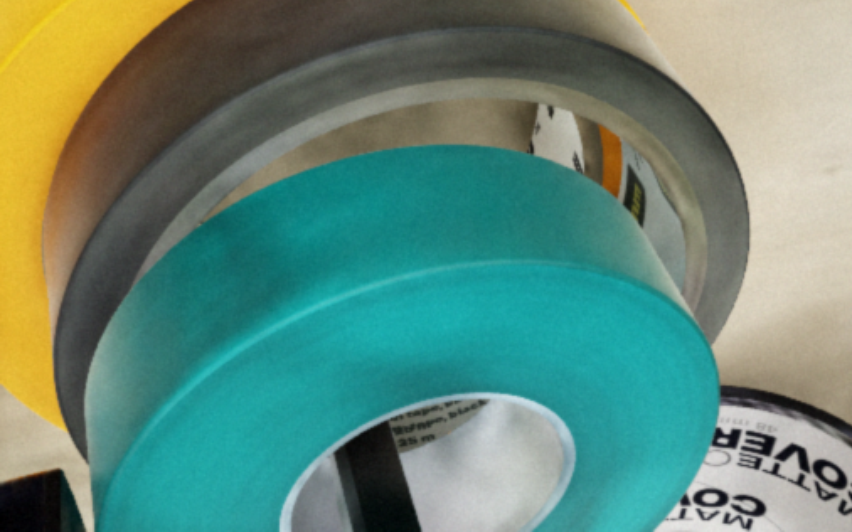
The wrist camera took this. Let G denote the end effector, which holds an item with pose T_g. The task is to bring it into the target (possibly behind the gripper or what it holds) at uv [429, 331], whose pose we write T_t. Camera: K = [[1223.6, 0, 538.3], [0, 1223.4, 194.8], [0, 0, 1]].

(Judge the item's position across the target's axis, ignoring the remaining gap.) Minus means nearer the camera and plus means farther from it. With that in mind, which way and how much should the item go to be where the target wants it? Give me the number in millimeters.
+4.0 mm

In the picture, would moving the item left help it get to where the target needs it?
No

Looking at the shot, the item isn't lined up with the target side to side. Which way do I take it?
Right

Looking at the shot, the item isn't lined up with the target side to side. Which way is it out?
Left
